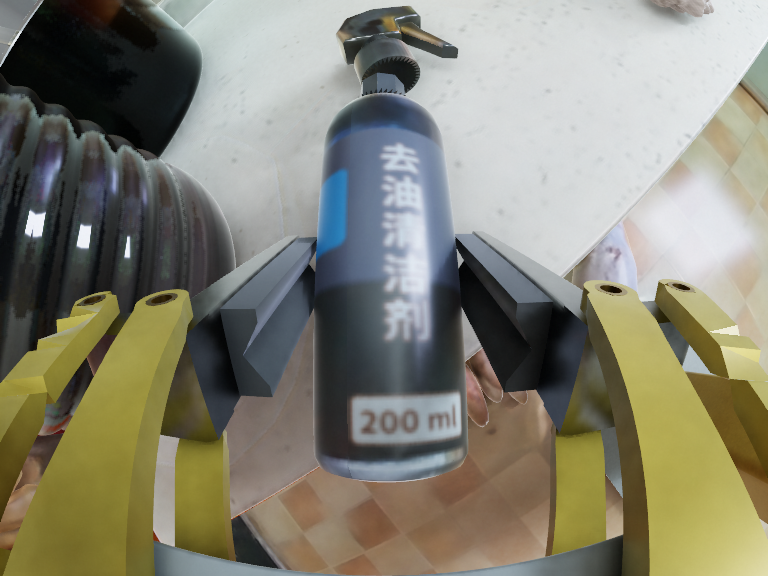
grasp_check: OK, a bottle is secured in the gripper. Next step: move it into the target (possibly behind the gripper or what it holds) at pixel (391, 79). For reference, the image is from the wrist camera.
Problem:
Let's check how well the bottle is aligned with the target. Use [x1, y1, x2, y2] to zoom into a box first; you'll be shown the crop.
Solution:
[310, 0, 480, 170]
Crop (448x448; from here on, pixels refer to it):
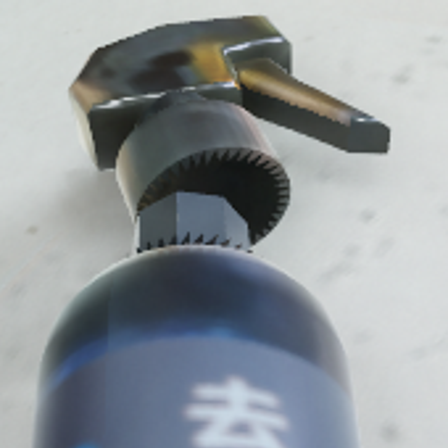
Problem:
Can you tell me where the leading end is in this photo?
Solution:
(189, 233)
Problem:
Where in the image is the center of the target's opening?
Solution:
(214, 208)
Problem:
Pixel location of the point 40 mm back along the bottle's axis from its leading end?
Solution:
(194, 401)
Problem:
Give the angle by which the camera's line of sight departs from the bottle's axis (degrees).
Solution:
42°
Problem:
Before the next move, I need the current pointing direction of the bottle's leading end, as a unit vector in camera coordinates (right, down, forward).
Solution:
[-0.02, -0.96, 0.28]
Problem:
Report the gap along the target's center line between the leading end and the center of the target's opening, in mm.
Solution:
5.0 mm
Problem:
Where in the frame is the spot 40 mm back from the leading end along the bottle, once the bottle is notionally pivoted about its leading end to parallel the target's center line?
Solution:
(258, 400)
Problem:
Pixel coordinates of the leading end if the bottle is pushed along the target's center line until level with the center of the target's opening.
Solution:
(182, 215)
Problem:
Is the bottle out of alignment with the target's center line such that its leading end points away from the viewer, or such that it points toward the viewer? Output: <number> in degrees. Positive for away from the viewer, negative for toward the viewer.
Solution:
7
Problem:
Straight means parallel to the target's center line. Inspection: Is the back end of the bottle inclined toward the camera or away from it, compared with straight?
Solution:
The back end is inclined 7° toward the camera.
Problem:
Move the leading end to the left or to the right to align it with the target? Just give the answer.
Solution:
Right
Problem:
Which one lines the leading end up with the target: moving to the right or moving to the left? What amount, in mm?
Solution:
Right, 5.9 mm
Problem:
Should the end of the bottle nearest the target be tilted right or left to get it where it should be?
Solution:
left
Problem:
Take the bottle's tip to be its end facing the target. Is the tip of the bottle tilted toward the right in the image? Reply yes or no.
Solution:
yes
